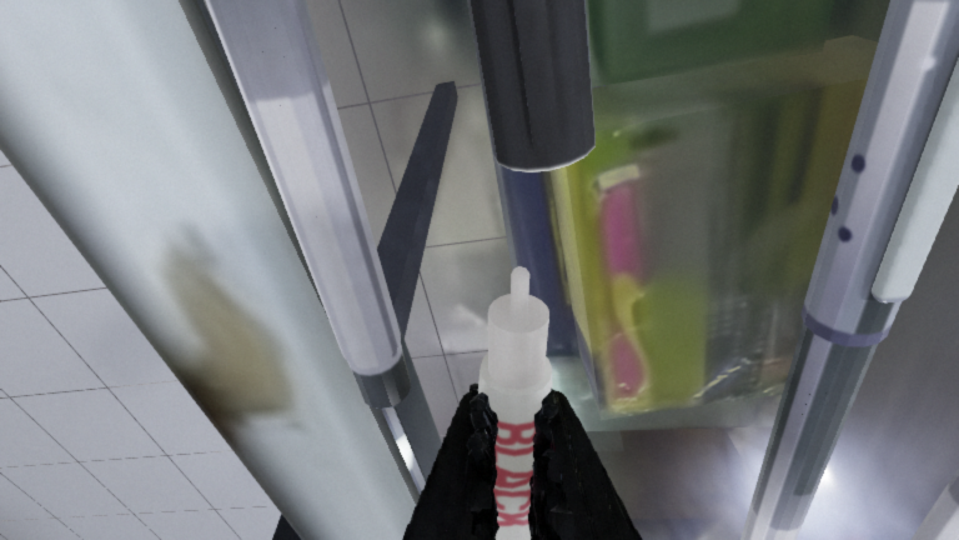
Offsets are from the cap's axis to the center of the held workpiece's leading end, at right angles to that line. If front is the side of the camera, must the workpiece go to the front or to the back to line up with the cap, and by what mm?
To the back, 2.4 mm.

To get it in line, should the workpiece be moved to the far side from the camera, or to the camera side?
To the far side from the camera, 2.4 mm.

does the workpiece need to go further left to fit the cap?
no

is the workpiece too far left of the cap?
yes

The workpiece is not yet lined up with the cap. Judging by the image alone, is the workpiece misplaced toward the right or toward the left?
Toward the left

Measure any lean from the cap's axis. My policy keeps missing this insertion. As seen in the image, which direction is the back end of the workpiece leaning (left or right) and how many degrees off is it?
Left, 10 degrees
